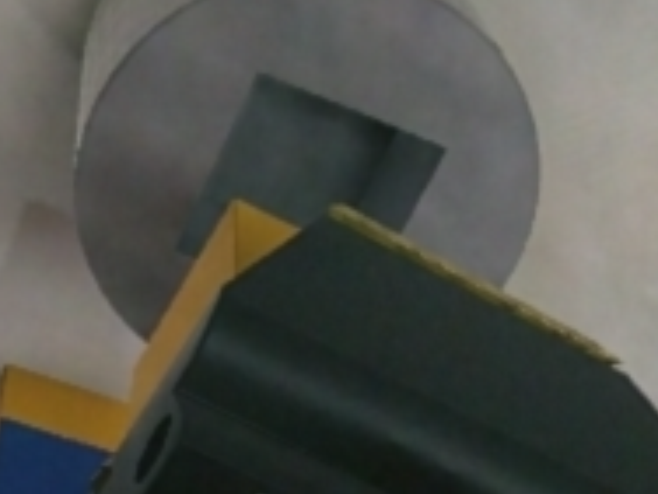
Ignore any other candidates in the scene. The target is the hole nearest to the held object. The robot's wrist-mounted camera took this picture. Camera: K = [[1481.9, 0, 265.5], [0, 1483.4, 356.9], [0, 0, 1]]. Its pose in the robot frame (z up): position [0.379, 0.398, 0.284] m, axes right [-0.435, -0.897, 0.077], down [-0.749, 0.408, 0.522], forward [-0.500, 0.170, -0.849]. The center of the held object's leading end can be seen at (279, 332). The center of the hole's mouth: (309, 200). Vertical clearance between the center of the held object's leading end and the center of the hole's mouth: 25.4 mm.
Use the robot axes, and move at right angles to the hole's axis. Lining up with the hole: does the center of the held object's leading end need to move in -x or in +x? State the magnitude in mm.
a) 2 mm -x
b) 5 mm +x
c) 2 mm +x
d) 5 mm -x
b
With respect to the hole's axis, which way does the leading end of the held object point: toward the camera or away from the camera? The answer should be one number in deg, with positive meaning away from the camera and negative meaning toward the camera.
0.1
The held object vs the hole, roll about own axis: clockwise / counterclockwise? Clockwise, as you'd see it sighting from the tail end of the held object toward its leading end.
clockwise
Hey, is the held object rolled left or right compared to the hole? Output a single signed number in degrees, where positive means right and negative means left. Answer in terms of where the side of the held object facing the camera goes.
4.5
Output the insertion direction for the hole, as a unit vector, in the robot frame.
[0.00, 0.00, -1.00]
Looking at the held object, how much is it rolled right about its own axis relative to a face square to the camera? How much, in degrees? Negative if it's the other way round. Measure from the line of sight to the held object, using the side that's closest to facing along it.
31.6
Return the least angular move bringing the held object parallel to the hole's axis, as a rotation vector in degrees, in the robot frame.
[3, -1, 0]
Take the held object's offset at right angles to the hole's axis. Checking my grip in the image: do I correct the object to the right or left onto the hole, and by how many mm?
Right, 8 mm
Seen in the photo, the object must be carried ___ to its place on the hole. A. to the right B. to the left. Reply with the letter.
A
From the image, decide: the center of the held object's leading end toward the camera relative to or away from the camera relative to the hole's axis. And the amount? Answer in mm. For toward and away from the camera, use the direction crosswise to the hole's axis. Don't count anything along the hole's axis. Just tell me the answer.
away, 7 mm
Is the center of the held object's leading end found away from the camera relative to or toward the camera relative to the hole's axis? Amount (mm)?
away, 7 mm
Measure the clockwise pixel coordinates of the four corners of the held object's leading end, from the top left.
(234, 197), (431, 293), (320, 453), (132, 370)
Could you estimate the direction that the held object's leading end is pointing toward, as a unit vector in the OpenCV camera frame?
[-0.02, -0.53, 0.85]
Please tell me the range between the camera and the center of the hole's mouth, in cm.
23.3 cm
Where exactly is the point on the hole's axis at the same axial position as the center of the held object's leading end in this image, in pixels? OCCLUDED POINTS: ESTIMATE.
(327, 277)
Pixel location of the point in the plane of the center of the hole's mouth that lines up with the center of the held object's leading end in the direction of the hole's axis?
(266, 250)
